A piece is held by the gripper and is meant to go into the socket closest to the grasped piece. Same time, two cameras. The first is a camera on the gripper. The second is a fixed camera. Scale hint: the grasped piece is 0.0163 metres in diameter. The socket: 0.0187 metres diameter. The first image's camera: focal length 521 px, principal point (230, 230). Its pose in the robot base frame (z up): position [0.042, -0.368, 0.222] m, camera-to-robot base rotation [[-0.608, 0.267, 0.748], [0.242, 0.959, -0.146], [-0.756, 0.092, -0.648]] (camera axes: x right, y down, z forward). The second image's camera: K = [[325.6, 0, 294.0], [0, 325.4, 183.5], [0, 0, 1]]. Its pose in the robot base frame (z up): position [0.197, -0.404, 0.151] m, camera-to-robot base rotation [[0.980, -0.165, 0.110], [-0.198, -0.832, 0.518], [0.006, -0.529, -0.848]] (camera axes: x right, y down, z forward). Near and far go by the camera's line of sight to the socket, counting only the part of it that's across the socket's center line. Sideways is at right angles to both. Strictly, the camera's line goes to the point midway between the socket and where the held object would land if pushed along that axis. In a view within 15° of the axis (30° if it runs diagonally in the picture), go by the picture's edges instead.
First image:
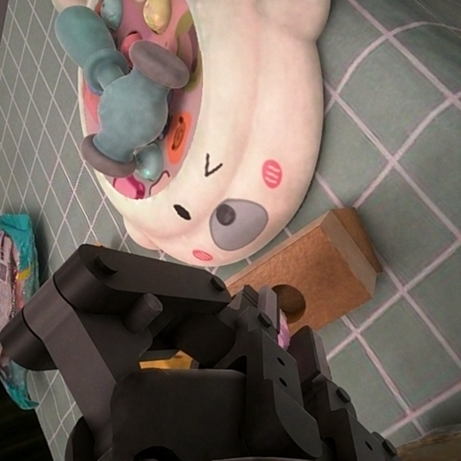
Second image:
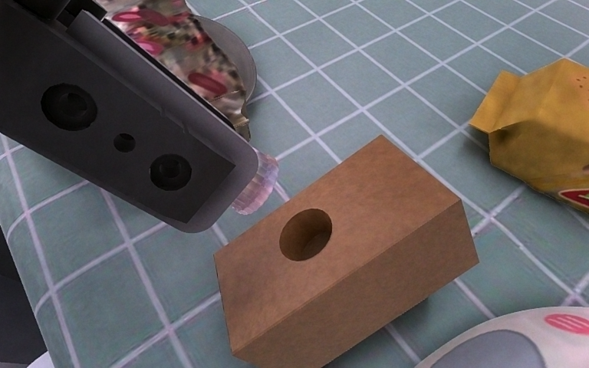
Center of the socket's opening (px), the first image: (284, 304)
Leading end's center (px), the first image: (266, 322)
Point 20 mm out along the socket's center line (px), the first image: (274, 321)
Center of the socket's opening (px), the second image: (304, 233)
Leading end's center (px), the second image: (259, 186)
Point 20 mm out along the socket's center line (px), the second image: (270, 196)
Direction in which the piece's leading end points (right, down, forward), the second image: [0.74, 0.47, 0.48]
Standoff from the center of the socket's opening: 27.1 mm
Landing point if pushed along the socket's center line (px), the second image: (308, 239)
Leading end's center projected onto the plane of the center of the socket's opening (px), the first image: (280, 299)
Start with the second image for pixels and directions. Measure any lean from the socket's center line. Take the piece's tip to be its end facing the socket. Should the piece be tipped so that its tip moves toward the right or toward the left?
Its tip should move toward the left.
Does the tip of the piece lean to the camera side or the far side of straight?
It leans to the camera side, by 11°.
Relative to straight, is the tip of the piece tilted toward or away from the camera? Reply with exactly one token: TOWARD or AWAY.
TOWARD
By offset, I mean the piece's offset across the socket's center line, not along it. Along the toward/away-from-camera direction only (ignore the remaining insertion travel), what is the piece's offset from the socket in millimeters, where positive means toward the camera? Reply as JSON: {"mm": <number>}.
{"mm": 2.7}
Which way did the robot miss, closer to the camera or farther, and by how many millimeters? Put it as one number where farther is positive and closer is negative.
-2.7 mm
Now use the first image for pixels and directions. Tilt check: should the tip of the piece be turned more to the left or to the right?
right
